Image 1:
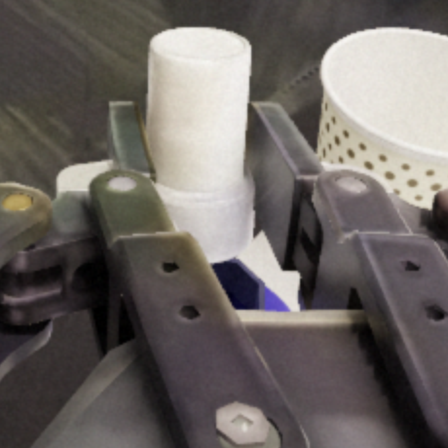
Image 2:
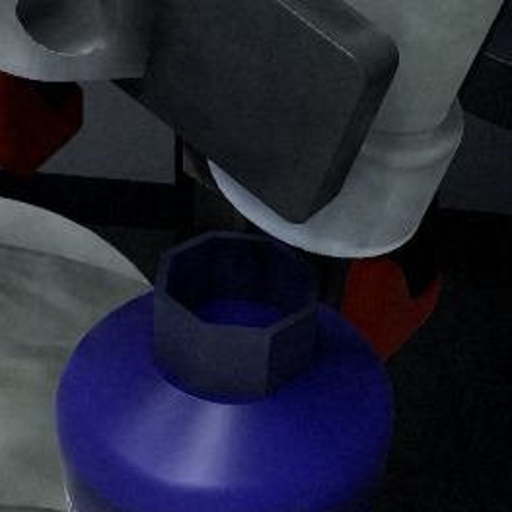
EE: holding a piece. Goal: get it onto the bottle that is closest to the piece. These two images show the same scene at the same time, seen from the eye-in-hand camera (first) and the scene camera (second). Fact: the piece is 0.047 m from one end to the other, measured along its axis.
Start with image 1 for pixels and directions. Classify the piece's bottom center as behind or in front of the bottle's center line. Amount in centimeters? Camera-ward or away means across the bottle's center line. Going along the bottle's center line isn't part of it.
0.40 cm behind

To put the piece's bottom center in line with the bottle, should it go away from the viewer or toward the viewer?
toward

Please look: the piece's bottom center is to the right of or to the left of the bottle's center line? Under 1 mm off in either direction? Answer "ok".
left

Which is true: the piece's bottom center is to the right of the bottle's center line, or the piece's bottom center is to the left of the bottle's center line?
left

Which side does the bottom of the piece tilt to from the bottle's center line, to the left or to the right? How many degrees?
3° right

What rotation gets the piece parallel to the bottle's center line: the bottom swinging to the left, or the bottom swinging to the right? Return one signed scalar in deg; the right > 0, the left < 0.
-3

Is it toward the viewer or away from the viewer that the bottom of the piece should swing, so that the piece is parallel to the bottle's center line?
away

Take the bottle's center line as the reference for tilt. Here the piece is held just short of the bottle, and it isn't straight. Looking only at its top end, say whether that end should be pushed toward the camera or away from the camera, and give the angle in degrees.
Toward the camera, 13°
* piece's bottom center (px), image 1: (190, 227)
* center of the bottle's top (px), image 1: (219, 290)
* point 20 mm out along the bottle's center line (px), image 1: (228, 235)
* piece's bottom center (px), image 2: (318, 176)
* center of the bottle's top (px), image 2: (239, 279)
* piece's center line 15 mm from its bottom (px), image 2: (357, 81)
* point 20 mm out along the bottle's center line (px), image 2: (247, 151)
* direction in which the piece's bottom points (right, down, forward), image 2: [-0.40, 0.57, 0.72]
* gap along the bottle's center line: 1.59 cm
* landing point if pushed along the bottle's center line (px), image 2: (306, 273)
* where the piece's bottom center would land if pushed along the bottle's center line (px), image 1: (185, 270)
